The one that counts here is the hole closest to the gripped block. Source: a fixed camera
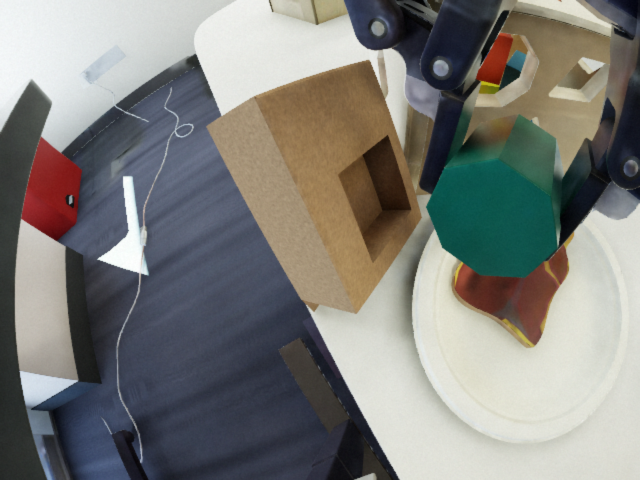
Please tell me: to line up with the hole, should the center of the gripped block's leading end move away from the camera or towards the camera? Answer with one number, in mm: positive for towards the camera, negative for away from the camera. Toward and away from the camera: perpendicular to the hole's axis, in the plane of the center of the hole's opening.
-1.2
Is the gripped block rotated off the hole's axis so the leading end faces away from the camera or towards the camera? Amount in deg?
away, 10°
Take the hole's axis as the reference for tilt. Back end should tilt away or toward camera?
away
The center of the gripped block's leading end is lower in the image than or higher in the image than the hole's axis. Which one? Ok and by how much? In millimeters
lower, 1.5 mm
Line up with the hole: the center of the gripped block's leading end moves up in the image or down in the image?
up
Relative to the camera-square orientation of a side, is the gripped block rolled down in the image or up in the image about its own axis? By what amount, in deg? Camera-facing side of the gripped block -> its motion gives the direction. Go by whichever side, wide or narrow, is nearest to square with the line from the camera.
down, 27°
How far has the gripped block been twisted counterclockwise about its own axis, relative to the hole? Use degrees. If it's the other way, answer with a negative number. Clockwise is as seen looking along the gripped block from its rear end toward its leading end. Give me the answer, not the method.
1
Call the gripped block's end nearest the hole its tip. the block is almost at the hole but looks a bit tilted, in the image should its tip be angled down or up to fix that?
its tip should be angled up.
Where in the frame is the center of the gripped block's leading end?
(456, 196)
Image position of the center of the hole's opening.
(381, 195)
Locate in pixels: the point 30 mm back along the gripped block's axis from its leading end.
(536, 187)
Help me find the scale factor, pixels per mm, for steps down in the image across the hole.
2.4
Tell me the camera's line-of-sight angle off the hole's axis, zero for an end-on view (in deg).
58°
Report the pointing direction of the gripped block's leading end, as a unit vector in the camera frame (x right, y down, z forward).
[-0.58, 0.01, 0.81]
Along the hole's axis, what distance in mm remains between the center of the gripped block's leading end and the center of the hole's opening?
32.5 mm
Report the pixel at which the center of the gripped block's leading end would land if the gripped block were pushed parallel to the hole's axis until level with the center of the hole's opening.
(380, 199)
